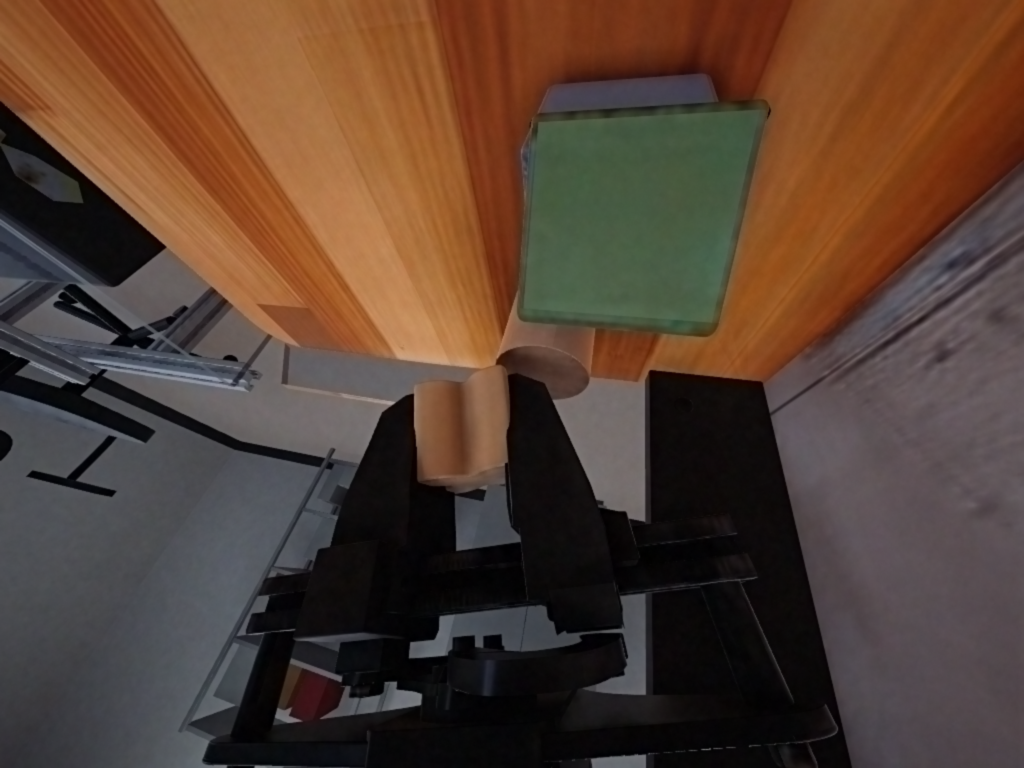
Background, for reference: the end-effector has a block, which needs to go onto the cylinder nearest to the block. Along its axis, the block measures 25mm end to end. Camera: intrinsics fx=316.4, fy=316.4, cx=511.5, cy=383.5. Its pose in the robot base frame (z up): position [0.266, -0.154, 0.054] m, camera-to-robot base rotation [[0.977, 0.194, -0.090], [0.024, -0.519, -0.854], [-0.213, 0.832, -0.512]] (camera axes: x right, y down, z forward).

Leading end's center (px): (472, 392)
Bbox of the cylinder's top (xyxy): [494, 345, 590, 400]
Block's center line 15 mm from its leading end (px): (476, 442)
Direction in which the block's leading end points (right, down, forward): [-0.12, -0.88, 0.45]
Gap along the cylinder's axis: 10.7 mm
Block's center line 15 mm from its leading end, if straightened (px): (456, 440)
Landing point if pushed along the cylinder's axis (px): (482, 362)
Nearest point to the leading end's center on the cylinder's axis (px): (534, 406)
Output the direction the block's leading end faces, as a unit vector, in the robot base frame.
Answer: [-0.33, 0.07, -0.94]
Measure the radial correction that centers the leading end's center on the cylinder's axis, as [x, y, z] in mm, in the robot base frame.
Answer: [18.3, -1.3, 0.0]
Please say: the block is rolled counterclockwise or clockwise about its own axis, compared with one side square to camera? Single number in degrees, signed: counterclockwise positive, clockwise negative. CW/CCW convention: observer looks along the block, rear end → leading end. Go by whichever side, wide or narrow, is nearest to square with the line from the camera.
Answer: 18
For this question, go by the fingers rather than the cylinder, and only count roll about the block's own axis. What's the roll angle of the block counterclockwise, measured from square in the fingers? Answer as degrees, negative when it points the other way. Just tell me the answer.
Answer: 0
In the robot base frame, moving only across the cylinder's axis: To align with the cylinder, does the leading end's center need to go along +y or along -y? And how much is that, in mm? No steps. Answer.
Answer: 1.3 mm -y
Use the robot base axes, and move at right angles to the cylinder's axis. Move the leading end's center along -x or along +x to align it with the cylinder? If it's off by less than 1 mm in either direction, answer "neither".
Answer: +x
